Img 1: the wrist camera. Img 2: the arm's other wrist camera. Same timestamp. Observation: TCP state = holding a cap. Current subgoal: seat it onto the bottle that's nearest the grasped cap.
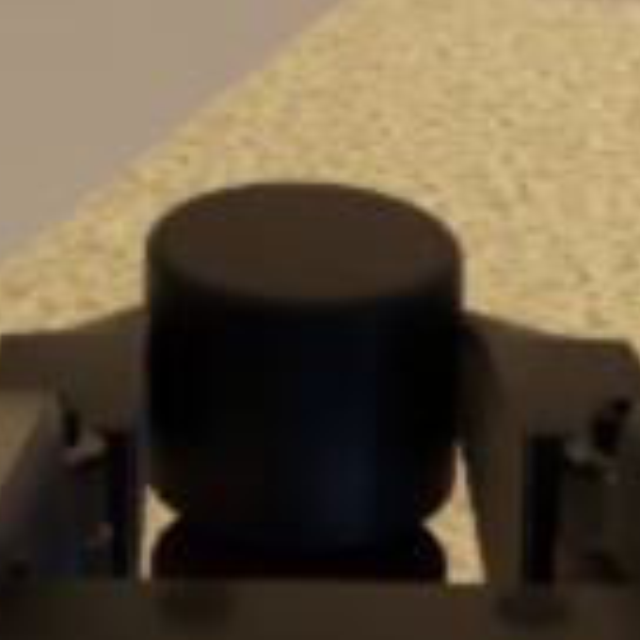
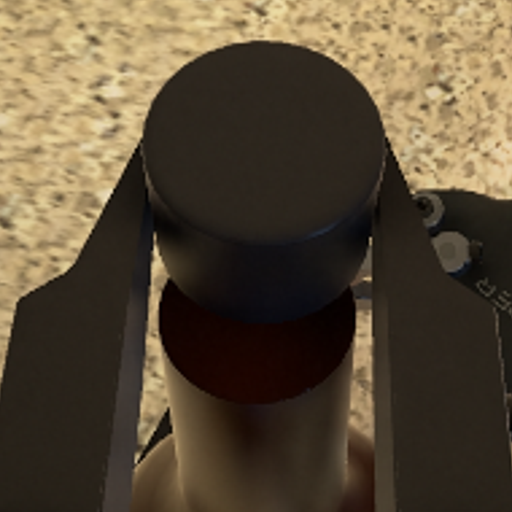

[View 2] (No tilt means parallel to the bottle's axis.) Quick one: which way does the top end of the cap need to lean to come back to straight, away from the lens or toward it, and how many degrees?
Away from the lens, 5°
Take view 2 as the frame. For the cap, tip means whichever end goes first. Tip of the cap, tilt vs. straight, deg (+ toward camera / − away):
-5°
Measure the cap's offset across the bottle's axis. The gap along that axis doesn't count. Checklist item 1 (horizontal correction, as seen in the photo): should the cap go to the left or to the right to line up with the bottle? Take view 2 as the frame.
Left
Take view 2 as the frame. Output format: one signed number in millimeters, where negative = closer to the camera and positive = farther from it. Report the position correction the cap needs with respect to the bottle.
-12.1
